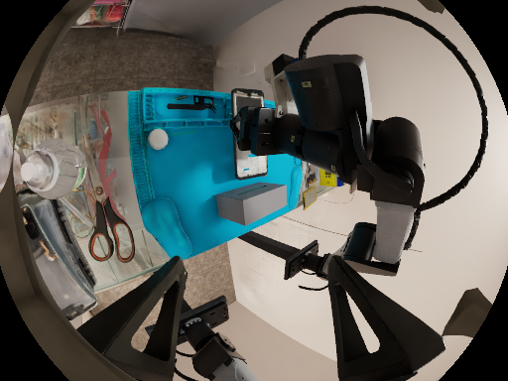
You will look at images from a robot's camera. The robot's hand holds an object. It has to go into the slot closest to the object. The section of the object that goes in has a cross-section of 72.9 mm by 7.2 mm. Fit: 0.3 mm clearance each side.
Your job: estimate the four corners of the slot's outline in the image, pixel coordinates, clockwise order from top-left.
[238, 193], [264, 185], [267, 186], [241, 194]
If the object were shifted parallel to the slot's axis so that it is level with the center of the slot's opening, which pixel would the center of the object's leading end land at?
[253, 190]
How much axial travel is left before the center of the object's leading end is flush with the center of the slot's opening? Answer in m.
0.0253 m
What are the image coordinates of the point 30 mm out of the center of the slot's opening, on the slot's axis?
[252, 174]
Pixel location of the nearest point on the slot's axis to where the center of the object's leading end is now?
[252, 176]
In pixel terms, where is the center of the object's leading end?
[252, 177]
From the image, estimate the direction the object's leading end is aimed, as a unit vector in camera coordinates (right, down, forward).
[0.07, 0.97, 0.25]
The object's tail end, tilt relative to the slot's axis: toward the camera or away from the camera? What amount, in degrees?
Toward, 1°
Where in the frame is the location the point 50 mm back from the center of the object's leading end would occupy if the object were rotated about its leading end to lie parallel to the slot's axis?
[250, 151]
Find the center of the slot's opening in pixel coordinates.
[253, 189]
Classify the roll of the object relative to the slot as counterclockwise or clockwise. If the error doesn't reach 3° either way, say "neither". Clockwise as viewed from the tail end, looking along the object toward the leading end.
Clockwise
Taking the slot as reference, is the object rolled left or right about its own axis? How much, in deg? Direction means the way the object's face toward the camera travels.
Left, 10°
